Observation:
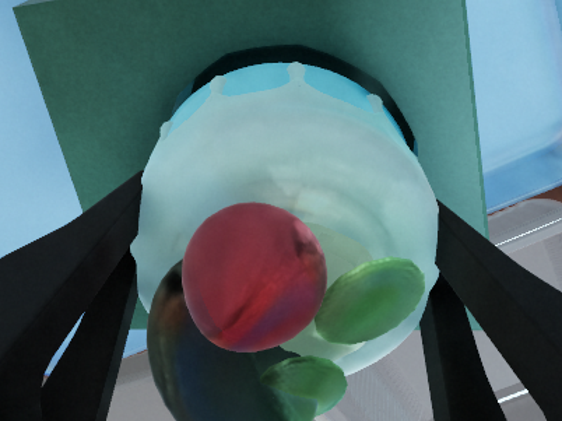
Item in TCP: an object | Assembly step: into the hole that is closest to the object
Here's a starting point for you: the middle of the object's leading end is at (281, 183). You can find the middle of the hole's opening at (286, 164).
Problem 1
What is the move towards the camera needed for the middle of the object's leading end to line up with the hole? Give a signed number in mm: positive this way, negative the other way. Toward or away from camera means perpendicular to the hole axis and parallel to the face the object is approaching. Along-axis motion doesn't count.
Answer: 0.4
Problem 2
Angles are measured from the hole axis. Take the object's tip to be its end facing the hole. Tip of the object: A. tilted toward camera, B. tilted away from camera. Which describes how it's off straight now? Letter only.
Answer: B
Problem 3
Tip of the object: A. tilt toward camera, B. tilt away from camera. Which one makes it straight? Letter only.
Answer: A
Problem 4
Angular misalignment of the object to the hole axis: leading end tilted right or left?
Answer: Left
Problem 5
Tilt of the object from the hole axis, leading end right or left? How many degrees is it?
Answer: 9.2° left
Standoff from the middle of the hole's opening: 8.8 mm
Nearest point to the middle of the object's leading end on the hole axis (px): (281, 182)
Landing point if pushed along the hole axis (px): (286, 166)
